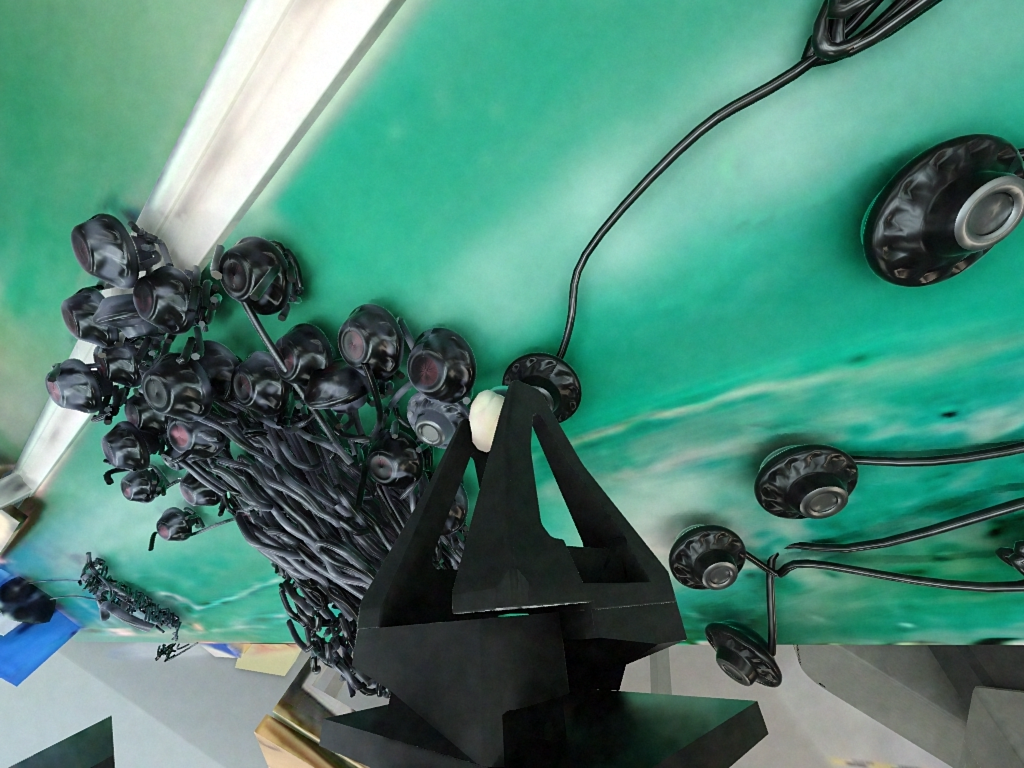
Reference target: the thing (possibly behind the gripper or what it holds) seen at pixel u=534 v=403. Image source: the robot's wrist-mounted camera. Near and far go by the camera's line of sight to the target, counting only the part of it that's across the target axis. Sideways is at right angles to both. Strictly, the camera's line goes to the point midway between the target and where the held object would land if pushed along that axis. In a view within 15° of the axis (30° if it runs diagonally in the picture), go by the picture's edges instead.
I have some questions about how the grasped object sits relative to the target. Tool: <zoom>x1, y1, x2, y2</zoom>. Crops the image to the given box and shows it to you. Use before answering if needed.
<zoom>460, 330, 600, 470</zoom>
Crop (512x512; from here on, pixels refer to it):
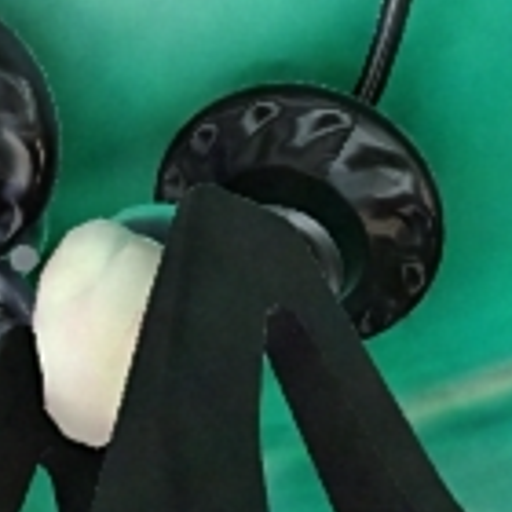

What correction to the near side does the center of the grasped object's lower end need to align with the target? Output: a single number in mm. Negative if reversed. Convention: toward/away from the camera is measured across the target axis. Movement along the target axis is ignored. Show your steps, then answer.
Leading end at [178, 299], target at [273, 268]
Gap along the axis ≈ 17.3 mm
Pushed straight on, it lands at [219, 227]
Its miss has a component of 10.9 px to the near side
Scale that way ≈ 6.41 px/mm
Offset = 10.9 / 6.41 = 1.7 mm
So: -1.7

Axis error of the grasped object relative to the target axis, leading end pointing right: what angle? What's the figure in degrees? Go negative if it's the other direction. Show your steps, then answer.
Leading end at [178, 299]
10 mm back along its center line: [138, 342]
If it were straight, that would be at [151, 347]
The difference has a component of 14.2 px left
At about 8.99 px/mm, that's 14.2 / 8.99 = 1.6 mm
Its tail end leans asin(1.6 / 10) = 9° that way, so its leading end points right
So: 9

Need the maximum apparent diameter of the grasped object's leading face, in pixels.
213

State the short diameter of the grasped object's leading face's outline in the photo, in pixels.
161

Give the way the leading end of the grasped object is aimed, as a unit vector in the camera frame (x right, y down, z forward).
[0.44, -0.41, 0.80]

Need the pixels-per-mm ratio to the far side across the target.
6.4

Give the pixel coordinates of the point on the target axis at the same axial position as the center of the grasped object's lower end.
[238, 343]

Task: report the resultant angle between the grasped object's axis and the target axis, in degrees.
9
